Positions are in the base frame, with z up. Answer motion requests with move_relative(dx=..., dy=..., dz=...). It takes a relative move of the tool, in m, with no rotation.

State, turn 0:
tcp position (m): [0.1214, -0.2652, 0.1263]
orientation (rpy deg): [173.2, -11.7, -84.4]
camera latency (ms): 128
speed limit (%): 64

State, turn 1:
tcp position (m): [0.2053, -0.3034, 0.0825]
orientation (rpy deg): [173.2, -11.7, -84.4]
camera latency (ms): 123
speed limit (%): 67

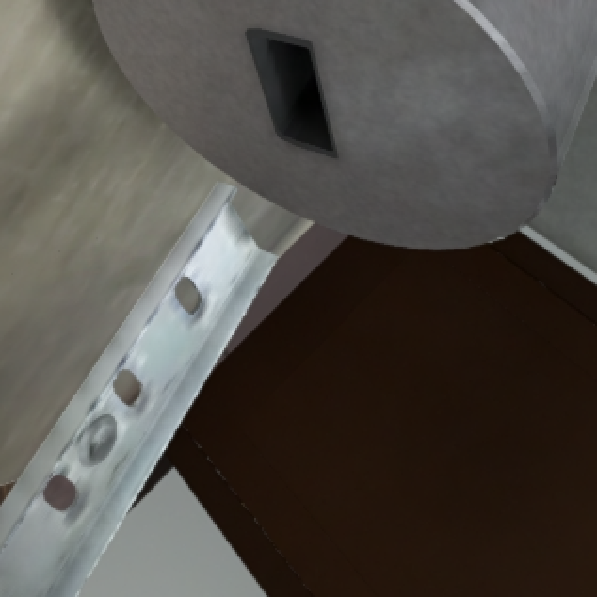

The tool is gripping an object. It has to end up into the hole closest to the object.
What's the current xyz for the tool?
[0.2053, -0.3034, 0.0825]
